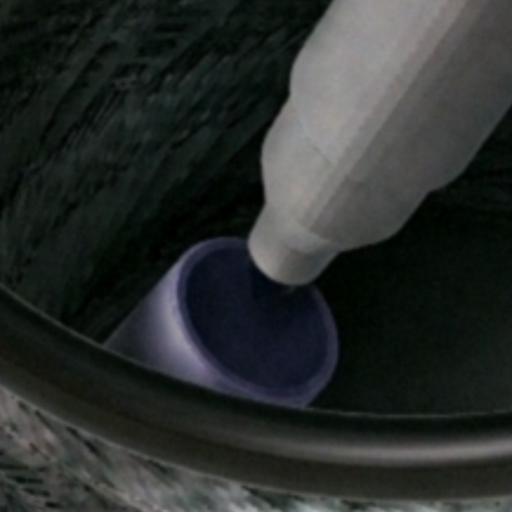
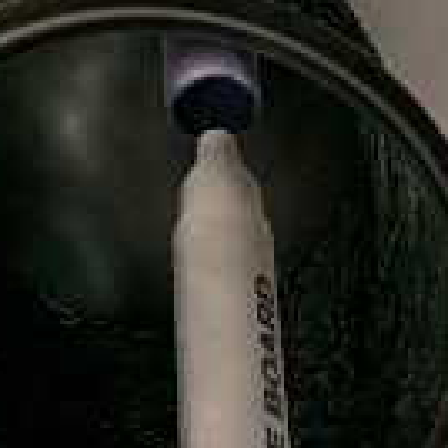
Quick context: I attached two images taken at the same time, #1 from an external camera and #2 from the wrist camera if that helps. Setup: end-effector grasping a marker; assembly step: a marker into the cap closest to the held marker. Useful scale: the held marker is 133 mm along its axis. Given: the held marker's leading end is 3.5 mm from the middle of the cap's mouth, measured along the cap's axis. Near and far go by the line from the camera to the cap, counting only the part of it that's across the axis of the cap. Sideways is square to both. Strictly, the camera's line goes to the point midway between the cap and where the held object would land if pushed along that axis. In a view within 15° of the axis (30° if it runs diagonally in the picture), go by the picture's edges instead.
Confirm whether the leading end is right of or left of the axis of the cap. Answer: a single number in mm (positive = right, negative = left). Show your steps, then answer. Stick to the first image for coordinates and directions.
Leading end at [258, 290], cap at [257, 317]
Gap along the axis ≈ 3.5 mm
Pushed straight in, it lands at [237, 313]
Its miss has a component of 17.4 px left
Scale that way ≈ 12.18 px/mm
Offset = 17.4 / 12.18 = 1.4 mm
Answer: -1.4
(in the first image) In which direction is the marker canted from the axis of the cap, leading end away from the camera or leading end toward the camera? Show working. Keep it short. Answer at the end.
Leading end at [258, 290]
30 mm back along its center line: [402, 80]
If it were straight, that would be at [454, 85]
The difference has a component of 29.0 px toward the camera
At about 8.58 px/mm, that's 29.0 / 8.58 = 3.4 mm
Its back end leans asin(3.4 / 30) = 7° that way, so its leading end points away from the camera
Answer: Away
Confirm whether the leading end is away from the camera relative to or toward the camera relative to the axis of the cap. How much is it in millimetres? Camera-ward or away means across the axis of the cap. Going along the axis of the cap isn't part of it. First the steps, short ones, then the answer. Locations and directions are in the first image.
The first image: leading end at [258, 290], cap at [257, 317]
The second image: leading end at [215, 119], cap at [213, 110]
Let g be the gap along the axis, d the offset away from the first image's camera, and s the offset to the right in the first image
s ≈ -1.4 mm
In the first image it looks 1.7 mm out along the axis: 0.71 g + 0.7 d = 1.7
In the second image it looks 0.1 mm across the axis (right is positive): 0.72 d - 0.69 s = 0.1
Solving: g = 3.6 mm, d = -1.2 mm
Answer: Toward, 1.2 mm
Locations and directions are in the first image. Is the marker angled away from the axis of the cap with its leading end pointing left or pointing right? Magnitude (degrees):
Right, 6°
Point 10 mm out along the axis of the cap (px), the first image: [318, 253]
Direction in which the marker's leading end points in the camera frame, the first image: [-0.35, 0.50, 0.79]
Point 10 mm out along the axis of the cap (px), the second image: [217, 160]
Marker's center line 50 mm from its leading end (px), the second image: [229, 360]
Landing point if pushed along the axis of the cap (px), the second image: [214, 102]
